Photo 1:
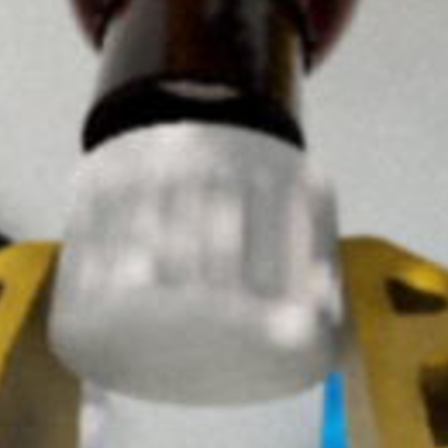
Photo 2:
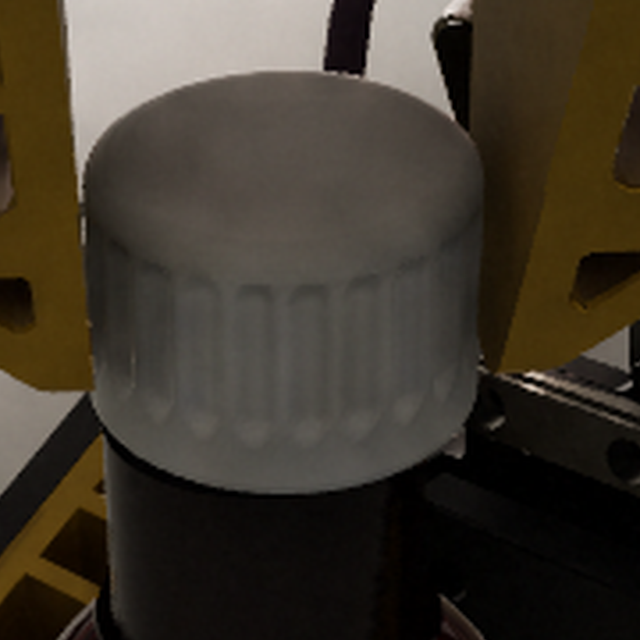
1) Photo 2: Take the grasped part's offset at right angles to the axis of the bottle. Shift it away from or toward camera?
Away
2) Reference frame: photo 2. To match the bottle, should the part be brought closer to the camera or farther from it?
Farther
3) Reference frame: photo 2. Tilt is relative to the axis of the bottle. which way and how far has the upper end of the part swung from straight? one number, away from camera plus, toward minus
-5°
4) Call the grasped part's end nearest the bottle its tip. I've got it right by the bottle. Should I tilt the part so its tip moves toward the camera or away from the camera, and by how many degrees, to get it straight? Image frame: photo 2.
Tip toward the camera, 5°
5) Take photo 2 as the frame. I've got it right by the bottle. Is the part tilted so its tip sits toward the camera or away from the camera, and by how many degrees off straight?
Tip away from the camera, 5°
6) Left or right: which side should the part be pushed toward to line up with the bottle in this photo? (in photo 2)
left
